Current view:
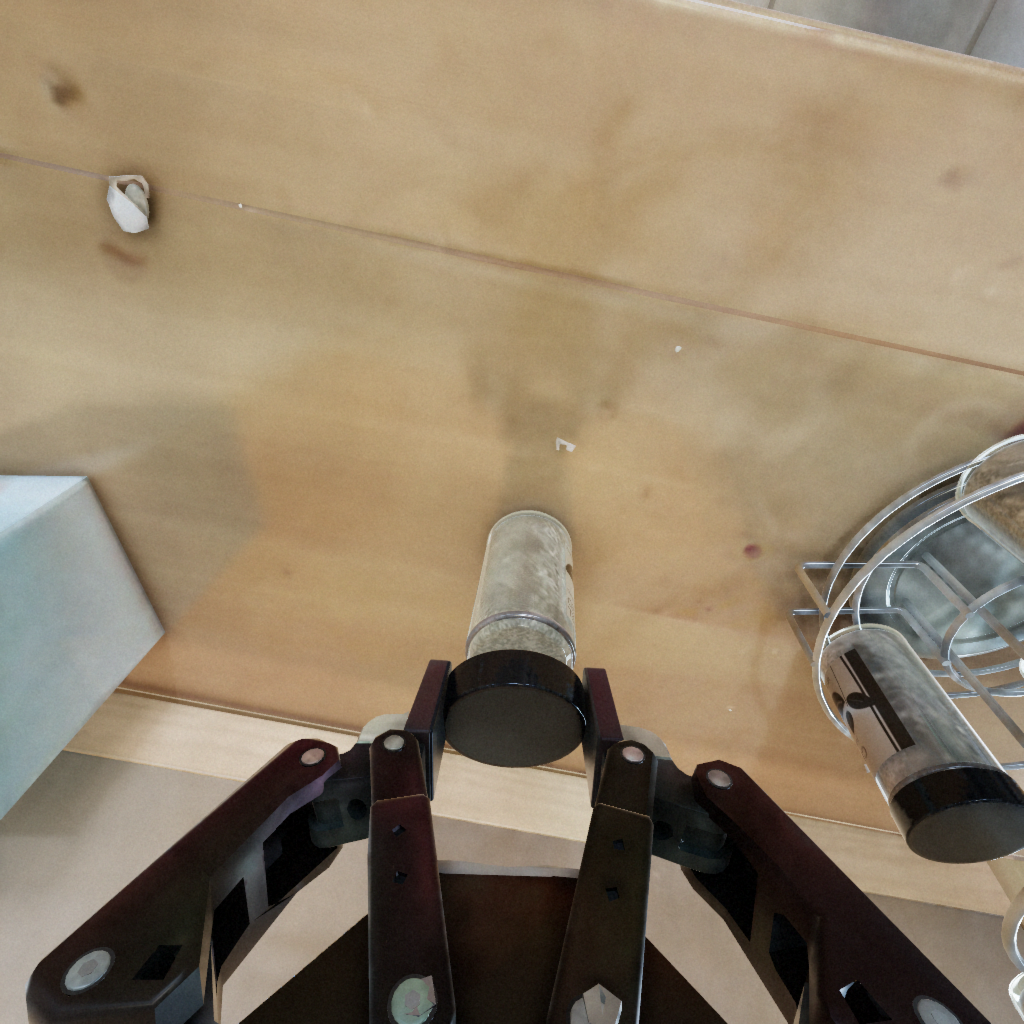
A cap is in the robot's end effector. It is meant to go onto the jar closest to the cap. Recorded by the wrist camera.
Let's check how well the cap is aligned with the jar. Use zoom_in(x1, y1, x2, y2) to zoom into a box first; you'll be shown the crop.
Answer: zoom_in(400, 500, 710, 810)
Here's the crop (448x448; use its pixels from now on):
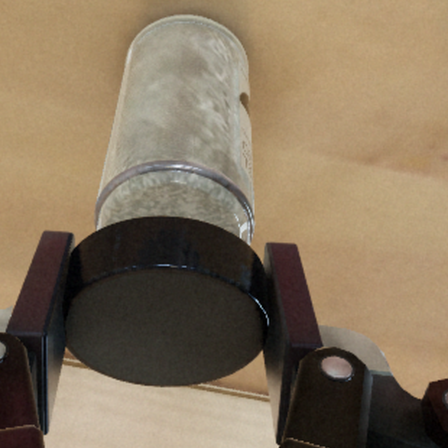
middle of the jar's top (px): [170, 258]
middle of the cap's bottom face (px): [164, 281]
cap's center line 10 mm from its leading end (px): [163, 322]
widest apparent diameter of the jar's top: 158 px
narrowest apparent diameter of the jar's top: 108 px
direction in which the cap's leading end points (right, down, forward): [0.03, -0.59, 0.81]
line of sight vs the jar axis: 48.8°
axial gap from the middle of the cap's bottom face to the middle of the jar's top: 0.0204 m
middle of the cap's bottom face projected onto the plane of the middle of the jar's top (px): [170, 213]
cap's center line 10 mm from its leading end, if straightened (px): [160, 319]
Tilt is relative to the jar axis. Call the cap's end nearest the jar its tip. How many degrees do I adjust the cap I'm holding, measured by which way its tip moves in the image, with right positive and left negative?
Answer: 3.3°
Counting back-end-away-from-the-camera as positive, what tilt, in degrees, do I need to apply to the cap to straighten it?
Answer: -4.6 degrees
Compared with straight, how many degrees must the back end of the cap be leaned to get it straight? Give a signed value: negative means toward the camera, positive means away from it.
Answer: -4.6°
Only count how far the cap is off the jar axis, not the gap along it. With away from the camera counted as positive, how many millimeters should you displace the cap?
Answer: 15.9 mm
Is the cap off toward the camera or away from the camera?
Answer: toward the camera
